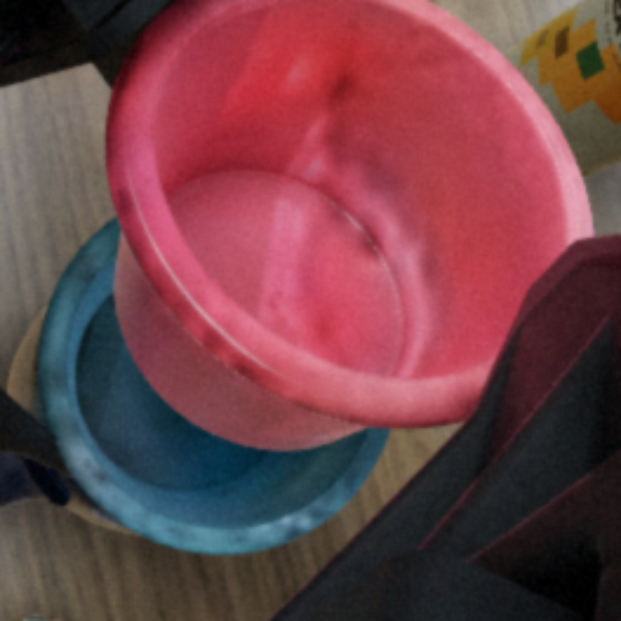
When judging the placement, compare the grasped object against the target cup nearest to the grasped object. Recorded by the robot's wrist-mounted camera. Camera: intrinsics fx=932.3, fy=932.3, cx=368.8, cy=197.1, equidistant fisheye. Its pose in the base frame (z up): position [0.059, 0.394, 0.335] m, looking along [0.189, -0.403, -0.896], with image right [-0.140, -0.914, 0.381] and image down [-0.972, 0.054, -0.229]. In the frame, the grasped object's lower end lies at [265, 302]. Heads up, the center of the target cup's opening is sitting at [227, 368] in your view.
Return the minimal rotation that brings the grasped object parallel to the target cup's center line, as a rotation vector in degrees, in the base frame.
[-5, -16, 0]
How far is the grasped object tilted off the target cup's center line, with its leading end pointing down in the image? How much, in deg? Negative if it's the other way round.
17
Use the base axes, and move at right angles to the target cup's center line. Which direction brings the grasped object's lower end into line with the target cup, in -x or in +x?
-x
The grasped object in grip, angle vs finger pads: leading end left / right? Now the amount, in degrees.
left, 1 degree
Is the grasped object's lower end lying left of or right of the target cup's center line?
left
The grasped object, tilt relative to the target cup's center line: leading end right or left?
left
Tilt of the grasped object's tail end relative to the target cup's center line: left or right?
right
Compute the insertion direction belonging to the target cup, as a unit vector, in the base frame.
[0.00, 0.00, -1.00]
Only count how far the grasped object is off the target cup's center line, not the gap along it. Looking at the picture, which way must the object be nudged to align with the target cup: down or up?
Down
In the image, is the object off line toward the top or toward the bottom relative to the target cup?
Toward the top
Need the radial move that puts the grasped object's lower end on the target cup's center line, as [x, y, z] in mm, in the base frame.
[-9.5, 0.3, 0.0]
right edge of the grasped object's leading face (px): [403, 313]
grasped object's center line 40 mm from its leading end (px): [359, 184]
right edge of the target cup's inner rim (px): [377, 373]
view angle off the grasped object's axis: 31 degrees
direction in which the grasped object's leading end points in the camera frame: [-0.41, 0.49, 0.77]
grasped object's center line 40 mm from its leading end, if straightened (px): [350, 264]
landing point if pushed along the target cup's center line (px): [223, 321]
